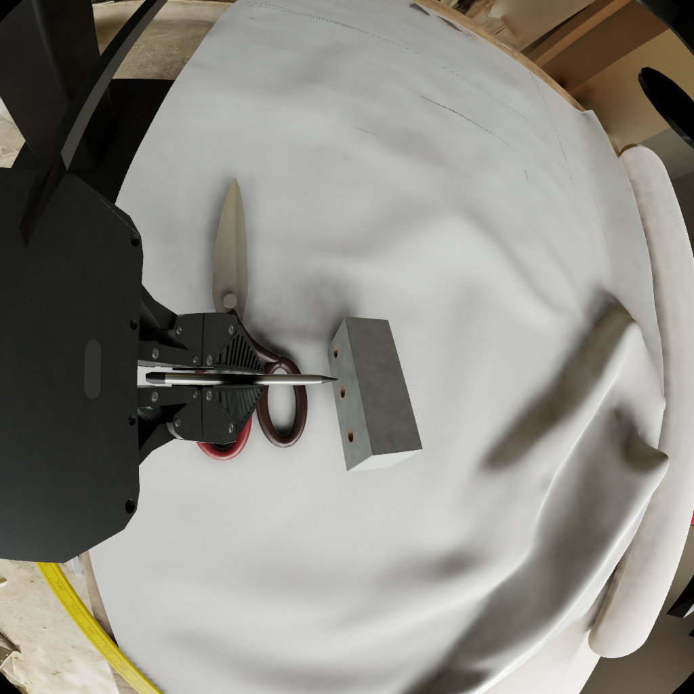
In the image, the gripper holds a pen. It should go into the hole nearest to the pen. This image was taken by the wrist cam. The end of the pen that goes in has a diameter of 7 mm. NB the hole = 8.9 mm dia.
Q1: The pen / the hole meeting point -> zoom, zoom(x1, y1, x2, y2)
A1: zoom(290, 330, 390, 430)
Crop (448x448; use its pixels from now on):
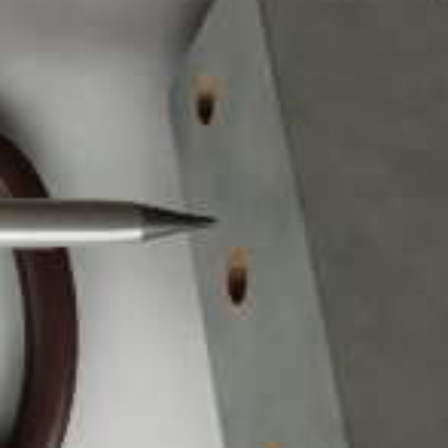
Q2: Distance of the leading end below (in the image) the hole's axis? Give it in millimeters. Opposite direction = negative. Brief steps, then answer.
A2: Leading end at (216, 222), hole at (236, 277)
Gap along the axis ≈ 1.8 mm
Pushed straight in, it lands at (226, 222)
Its miss has a component of 55.2 px toward the top of the picture
Scale that way ≈ 6.28 px/mm
Offset = 55.2 / 6.28 = 8.8 mm
=> -8.8
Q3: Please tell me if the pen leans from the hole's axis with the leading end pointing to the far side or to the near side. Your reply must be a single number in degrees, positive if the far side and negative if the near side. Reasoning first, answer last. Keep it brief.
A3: If it were straight, the pen would be seen about 70° from end-on
It's seen about 65° from end-on
Its rear end leans 70 - 65 = 5° to the near side, so its leading end points to the far side
=> 5
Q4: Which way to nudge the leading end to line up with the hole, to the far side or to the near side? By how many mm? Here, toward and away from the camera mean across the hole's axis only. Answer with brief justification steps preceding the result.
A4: Leading end at (216, 222), hole at (236, 277)
Gap along the axis ≈ 1.8 mm
Pushed straight in, it lands at (226, 222)
Its miss has a component of 9.5 px to the far side
Scale that way ≈ 2.19 px/mm
Offset = 9.5 / 2.19 = 4.3 mm
=> Near side, 4.3 mm
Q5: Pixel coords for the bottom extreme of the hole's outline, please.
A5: (237, 305)
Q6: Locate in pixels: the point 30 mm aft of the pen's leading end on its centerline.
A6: (37, 223)
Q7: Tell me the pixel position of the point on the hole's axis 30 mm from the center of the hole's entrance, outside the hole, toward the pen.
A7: (50, 278)
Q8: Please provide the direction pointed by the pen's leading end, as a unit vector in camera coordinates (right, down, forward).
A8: [0.90, 0.03, 0.44]
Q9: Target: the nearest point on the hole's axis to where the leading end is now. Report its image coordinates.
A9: (225, 277)
